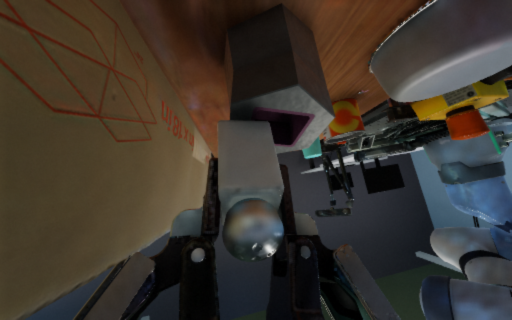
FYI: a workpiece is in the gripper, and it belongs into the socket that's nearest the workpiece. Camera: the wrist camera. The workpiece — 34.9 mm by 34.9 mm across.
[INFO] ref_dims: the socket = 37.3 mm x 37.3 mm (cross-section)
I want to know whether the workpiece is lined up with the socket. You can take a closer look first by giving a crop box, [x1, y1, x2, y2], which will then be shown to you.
[100, 60, 350, 310]
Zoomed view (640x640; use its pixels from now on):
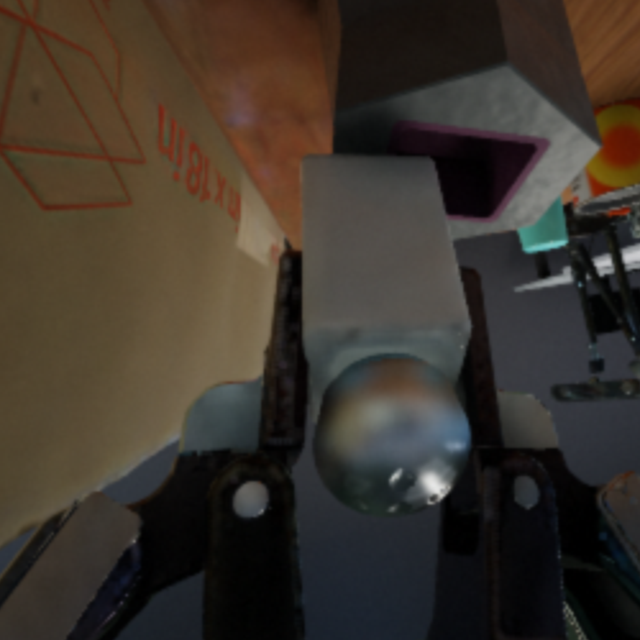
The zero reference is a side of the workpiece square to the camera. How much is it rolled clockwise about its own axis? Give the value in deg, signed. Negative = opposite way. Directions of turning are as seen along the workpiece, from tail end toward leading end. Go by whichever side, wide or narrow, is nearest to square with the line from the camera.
7
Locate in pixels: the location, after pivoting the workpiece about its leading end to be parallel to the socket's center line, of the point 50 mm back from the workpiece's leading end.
(360, 390)
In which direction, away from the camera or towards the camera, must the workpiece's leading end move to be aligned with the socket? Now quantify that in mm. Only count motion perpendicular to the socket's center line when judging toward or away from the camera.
Away, 1 mm
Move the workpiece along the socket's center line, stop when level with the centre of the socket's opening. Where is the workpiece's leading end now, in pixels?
(367, 180)
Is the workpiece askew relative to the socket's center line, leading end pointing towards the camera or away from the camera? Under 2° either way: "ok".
Away
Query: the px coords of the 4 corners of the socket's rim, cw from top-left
(402, 127), (540, 144), (490, 218), (381, 208)
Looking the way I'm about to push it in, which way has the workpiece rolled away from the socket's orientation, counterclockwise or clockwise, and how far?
Counterclockwise, 4°.
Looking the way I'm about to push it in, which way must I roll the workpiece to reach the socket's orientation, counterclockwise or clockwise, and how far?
Clockwise, 4°.
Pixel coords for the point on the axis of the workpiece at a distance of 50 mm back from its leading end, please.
(382, 349)
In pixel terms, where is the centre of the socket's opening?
(452, 179)
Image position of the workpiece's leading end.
(366, 209)
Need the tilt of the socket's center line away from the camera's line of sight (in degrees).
53°
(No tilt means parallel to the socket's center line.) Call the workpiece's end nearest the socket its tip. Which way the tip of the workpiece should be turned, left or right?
It should be turned to the right.
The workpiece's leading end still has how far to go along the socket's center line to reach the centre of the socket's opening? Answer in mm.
11 mm
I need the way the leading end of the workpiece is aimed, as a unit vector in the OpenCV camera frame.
[-0.12, -0.63, 0.77]
